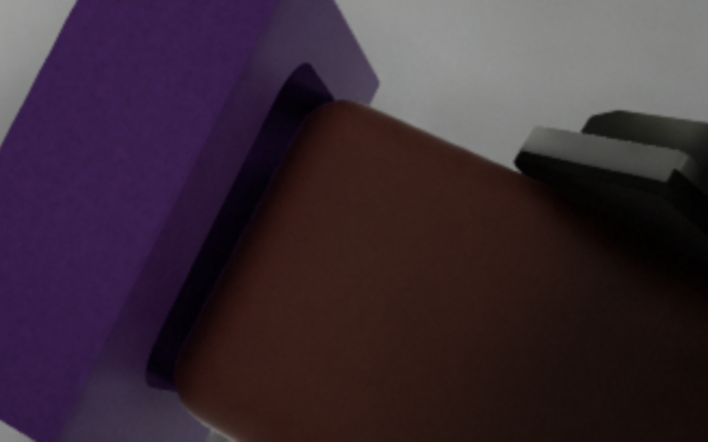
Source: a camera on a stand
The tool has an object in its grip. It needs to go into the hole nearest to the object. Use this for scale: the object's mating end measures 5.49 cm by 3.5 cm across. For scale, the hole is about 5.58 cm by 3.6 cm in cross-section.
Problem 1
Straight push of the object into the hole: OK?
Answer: Not yet. Turn the object 3 deg counterclockwise, as seen from its rear end. Shift the object 1.8 mm toward the top of the picture and 1.5 mm to the near side. Then guide it straight in.
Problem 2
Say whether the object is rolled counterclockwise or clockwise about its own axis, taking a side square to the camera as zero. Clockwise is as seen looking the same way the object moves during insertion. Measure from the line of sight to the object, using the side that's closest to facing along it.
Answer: Clockwise
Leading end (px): (256,250)
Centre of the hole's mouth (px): (247,234)
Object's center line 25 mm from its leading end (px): (394,321)
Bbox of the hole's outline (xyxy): [133, 49, 342, 396]
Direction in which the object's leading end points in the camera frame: [-0.83, -0.39, 0.40]
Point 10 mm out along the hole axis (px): (301,260)
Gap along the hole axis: 2.2 mm
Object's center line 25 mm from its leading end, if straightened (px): (395,319)
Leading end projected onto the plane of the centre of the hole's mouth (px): (244,245)
